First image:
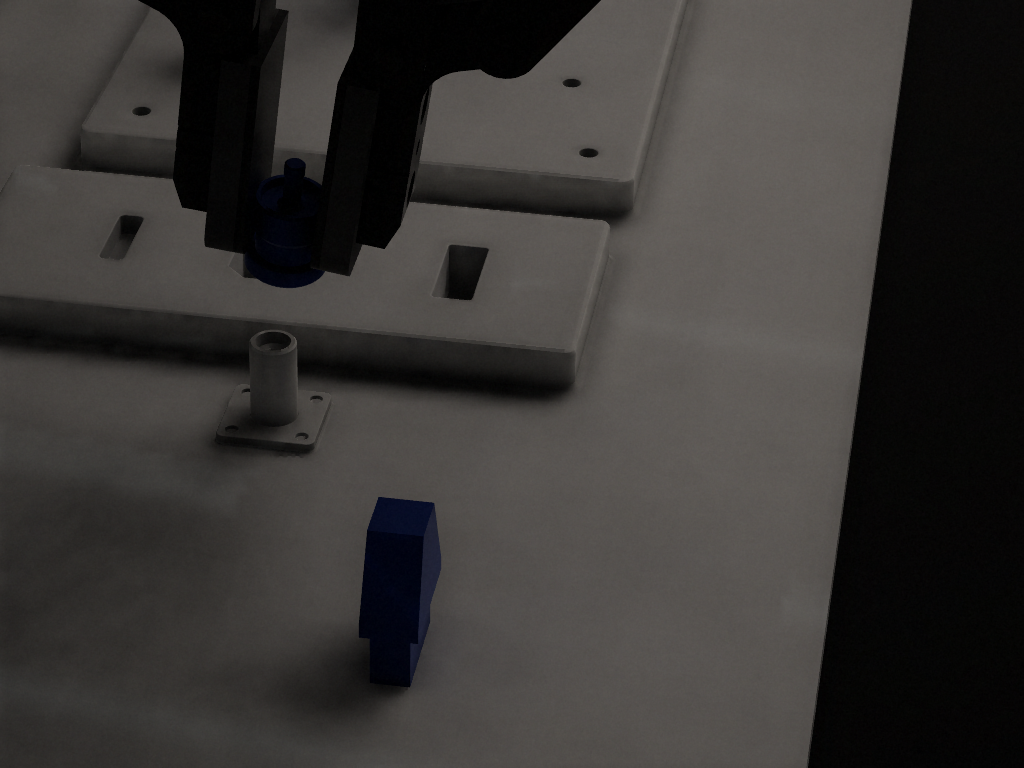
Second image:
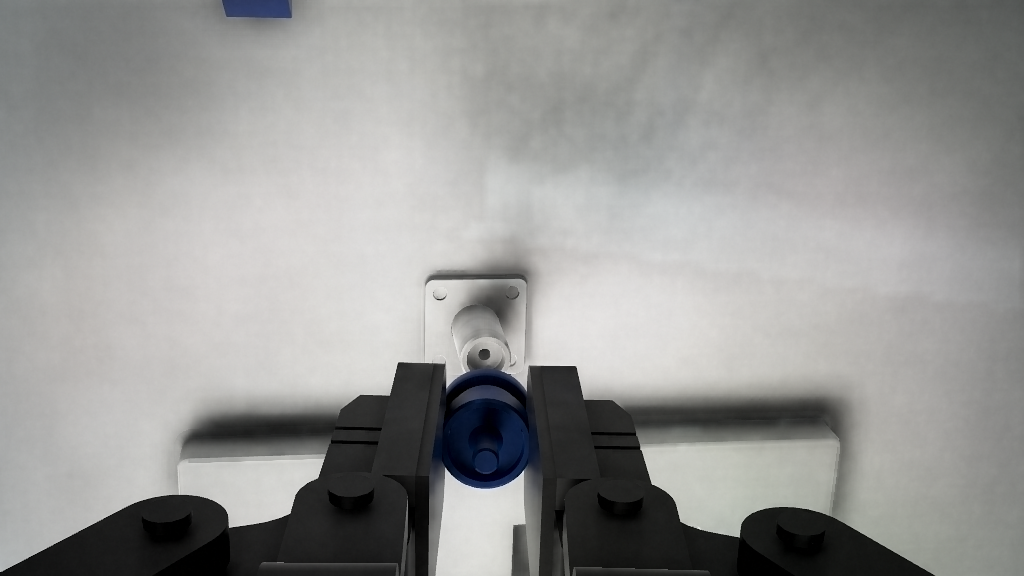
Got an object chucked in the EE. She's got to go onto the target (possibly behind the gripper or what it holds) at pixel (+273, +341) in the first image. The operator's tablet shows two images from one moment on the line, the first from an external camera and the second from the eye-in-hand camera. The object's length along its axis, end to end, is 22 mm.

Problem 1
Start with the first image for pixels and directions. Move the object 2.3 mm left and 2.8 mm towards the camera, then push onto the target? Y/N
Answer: No. Tilt the object's rear end 5 degrees left and 9 degrees away from the camera, pivoting on its leading end. Then make that move, and slide it straight on.
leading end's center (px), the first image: (285, 263)
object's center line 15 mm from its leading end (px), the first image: (292, 194)
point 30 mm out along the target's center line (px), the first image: (270, 189)
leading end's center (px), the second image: (485, 413)
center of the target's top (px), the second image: (486, 359)
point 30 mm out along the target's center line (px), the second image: (512, 440)
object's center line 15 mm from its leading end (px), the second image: (485, 445)
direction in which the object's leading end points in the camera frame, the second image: [-0.02, -0.19, 0.98]
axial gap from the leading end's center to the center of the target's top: 13.8 mm
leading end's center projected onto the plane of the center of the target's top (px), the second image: (475, 378)
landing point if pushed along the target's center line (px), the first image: (286, 332)
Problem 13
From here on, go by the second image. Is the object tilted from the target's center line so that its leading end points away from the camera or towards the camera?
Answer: away
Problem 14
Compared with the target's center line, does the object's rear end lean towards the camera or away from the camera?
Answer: towards
